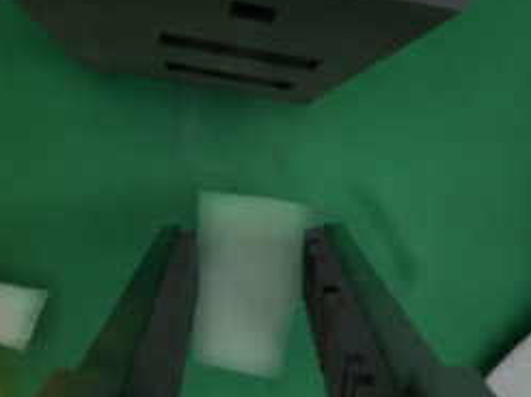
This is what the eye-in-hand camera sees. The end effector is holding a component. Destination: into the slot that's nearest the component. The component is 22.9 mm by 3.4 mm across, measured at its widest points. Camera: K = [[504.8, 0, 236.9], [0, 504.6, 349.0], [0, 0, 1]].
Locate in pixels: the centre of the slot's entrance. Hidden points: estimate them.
(238, 52)

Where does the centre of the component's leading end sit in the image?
(259, 197)

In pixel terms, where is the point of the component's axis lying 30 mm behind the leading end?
(237, 349)

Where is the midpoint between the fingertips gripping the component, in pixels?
(251, 257)

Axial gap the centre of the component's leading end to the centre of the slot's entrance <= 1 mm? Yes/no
No

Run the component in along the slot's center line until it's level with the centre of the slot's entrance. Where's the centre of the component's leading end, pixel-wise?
(279, 58)

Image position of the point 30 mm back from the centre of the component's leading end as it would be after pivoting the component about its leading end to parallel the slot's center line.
(238, 347)

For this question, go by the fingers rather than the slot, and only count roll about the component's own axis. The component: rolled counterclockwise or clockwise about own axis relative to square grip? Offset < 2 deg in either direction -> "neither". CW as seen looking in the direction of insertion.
Counterclockwise

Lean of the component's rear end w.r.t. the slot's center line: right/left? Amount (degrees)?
0 deg

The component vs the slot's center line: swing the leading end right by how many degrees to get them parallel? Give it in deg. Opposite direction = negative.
0

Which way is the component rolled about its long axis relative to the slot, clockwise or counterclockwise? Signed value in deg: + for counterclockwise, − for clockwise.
11

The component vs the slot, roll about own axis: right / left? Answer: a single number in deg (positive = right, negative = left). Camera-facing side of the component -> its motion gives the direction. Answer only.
-11

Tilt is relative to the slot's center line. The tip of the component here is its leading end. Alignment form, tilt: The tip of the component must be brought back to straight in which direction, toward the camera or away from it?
The tip must be brought back 4° toward the camera.

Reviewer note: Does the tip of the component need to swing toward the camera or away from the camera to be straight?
The tip needs to swing 4° toward the camera.

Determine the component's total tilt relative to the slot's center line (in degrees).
4 deg
